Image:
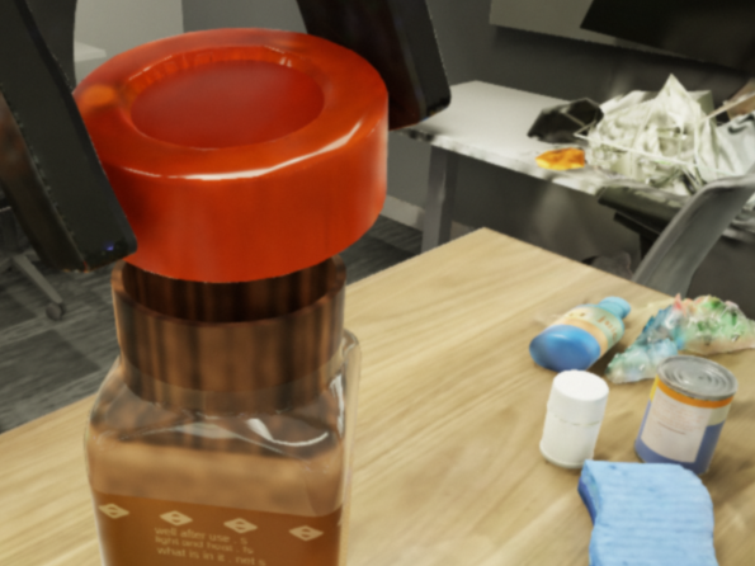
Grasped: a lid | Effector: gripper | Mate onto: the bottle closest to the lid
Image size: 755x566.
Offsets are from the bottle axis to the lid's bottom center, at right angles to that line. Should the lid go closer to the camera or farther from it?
Farther

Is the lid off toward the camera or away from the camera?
toward the camera

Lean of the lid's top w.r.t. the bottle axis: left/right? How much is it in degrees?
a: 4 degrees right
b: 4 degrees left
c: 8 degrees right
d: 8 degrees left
b

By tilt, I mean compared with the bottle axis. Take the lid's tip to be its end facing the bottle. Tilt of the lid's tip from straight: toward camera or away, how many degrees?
Away, 13°
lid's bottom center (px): (235, 187)
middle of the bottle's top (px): (228, 269)
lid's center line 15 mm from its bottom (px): (225, 93)
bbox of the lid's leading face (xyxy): [84, 113, 386, 284]
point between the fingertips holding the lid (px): (264, 205)
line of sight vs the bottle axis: 64 degrees
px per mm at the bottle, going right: 6.3
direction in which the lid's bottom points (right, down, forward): [0.03, 0.71, 0.70]

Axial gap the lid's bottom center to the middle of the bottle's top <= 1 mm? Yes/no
no
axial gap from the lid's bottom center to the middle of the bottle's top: 14.6 mm
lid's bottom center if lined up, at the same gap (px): (225, 182)
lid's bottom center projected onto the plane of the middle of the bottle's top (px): (238, 275)
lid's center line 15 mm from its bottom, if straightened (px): (232, 84)
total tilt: 13 degrees
